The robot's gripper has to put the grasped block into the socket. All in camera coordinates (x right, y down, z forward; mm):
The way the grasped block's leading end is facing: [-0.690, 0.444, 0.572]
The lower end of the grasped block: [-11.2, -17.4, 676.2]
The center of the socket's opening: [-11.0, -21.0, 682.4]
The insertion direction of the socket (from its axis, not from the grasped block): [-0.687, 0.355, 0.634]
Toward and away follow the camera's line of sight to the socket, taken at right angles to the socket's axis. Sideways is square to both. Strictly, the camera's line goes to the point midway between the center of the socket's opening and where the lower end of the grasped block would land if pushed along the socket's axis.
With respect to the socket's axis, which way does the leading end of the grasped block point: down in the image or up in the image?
down
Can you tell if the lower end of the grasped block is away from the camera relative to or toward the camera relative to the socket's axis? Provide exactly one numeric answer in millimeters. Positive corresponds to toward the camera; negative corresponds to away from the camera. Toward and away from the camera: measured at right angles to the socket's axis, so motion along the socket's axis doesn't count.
6
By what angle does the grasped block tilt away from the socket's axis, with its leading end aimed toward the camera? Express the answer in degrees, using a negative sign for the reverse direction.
5
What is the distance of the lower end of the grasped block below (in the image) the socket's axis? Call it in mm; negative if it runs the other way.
3
